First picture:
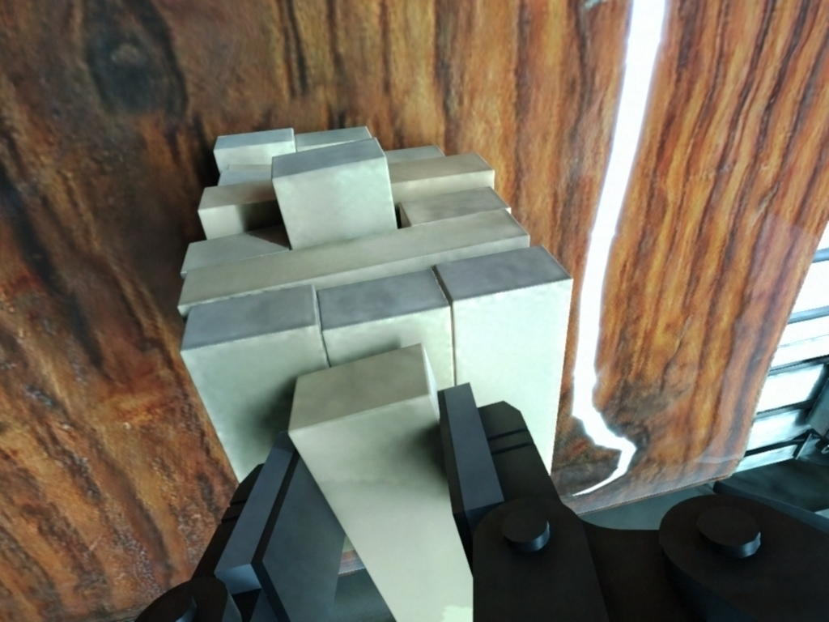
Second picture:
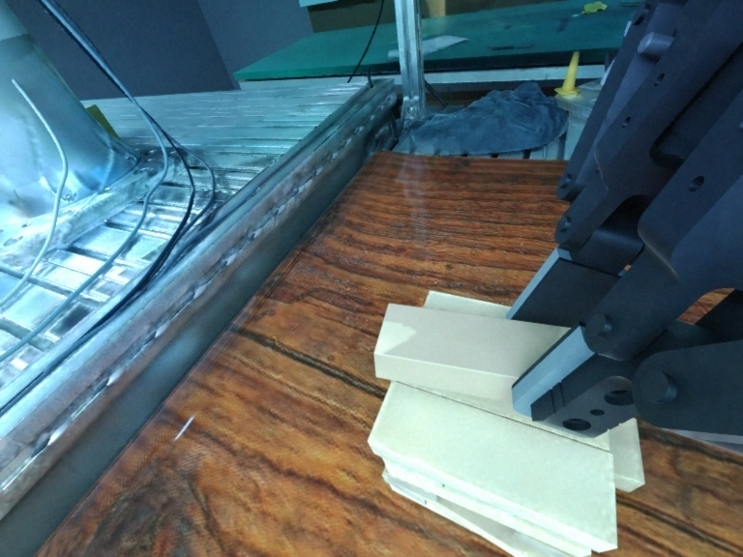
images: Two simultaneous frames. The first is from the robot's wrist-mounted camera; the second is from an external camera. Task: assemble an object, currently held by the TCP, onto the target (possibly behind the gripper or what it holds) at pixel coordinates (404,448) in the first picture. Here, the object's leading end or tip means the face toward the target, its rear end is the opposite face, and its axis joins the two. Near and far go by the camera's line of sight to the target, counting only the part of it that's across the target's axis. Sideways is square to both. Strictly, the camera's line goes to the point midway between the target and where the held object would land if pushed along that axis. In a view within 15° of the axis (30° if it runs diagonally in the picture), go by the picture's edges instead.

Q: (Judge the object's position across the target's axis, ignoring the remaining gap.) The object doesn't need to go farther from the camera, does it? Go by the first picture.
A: No, it doesn't.
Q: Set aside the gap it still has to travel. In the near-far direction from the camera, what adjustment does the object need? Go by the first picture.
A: Move it nearer the camera.
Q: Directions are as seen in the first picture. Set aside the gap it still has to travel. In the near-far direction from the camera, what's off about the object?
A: It's too far from the camera.
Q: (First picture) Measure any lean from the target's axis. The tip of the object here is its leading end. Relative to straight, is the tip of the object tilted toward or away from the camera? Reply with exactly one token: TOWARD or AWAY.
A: AWAY
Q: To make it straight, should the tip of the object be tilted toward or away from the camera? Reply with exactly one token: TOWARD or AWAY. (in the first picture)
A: TOWARD
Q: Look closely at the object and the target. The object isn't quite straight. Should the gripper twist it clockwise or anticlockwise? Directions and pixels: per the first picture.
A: clockwise
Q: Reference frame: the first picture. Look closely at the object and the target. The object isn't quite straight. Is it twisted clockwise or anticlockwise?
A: anticlockwise
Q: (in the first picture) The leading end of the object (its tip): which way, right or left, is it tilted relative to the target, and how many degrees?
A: Right, 7°
